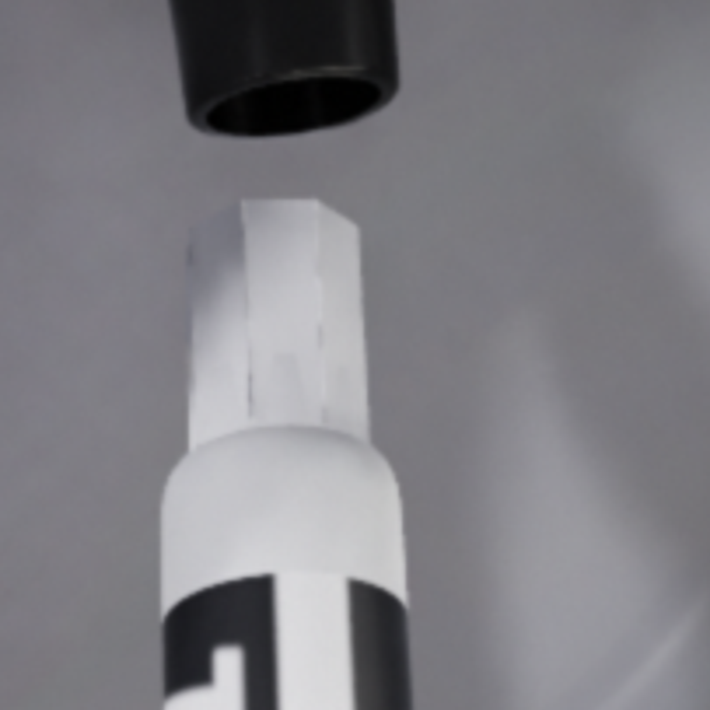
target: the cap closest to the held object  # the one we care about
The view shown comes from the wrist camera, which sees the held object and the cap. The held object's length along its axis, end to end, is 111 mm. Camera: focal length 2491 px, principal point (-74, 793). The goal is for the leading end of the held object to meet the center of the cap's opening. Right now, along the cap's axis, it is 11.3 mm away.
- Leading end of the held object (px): (270, 245)
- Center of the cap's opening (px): (293, 107)
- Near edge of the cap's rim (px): (290, 79)
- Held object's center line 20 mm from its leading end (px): (279, 489)
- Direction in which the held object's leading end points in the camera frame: [0.01, -0.94, 0.34]
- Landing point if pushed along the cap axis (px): (253, 96)
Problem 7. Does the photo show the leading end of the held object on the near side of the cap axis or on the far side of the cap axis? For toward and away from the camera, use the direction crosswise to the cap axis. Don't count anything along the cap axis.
Near side
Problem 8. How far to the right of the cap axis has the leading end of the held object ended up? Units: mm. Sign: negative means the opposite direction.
-3
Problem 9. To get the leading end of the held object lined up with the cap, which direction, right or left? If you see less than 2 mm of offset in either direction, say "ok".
Right
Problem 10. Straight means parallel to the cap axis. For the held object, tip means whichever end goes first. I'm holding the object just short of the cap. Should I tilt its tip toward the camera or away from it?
Toward the camera.
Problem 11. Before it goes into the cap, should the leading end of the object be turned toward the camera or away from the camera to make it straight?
toward
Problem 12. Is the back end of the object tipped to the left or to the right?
left
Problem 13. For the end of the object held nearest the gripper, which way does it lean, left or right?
left
